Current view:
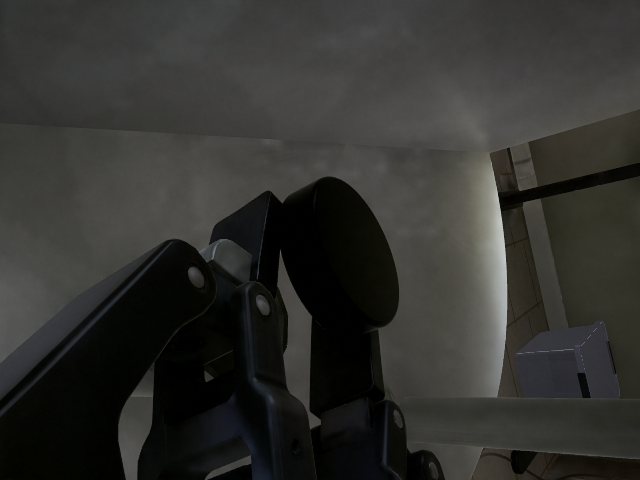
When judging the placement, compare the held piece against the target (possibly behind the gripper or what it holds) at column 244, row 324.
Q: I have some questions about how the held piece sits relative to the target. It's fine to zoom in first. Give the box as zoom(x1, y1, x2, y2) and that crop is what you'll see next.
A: zoom(60, 130, 410, 480)
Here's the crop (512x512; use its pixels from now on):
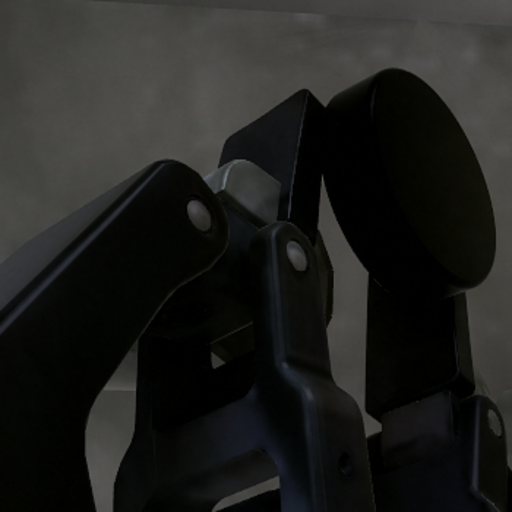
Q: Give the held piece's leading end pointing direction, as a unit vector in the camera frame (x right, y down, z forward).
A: [-0.81, 0.37, 0.46]
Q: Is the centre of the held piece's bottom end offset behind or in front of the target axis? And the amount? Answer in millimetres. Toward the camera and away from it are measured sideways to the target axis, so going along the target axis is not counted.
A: 10.4 mm behind
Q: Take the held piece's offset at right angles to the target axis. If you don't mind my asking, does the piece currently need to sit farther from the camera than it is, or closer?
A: closer
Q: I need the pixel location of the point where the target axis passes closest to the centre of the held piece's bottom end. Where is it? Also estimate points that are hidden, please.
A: (367,273)
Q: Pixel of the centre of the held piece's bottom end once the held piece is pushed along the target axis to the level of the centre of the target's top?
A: (295,213)
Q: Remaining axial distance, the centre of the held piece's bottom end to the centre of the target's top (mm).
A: 27.8 mm
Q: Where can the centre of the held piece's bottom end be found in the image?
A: (390,194)
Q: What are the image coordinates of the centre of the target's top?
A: (269,285)
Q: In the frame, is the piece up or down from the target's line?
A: It's up from the line in the frame.
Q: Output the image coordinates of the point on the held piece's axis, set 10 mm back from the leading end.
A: (432,176)
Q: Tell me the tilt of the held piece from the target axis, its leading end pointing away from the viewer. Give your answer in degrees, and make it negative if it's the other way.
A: -11
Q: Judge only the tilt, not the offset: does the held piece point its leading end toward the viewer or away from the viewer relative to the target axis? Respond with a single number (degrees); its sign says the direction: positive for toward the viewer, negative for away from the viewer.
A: +11
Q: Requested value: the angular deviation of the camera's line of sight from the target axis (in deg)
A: 41
